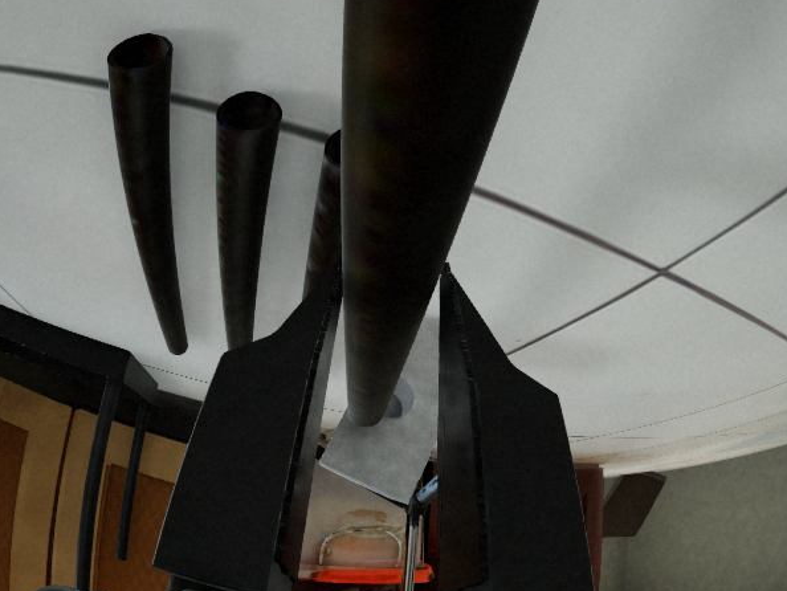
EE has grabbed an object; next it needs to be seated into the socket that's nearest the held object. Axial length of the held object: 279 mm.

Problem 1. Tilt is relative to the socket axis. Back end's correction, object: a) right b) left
a
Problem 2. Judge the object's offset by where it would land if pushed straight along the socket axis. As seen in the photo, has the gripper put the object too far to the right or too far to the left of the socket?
It has put it too far to the left.
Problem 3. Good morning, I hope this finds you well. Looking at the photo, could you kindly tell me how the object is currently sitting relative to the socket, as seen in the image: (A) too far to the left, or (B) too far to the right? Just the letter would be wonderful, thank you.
A
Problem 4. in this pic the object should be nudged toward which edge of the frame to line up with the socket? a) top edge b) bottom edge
a
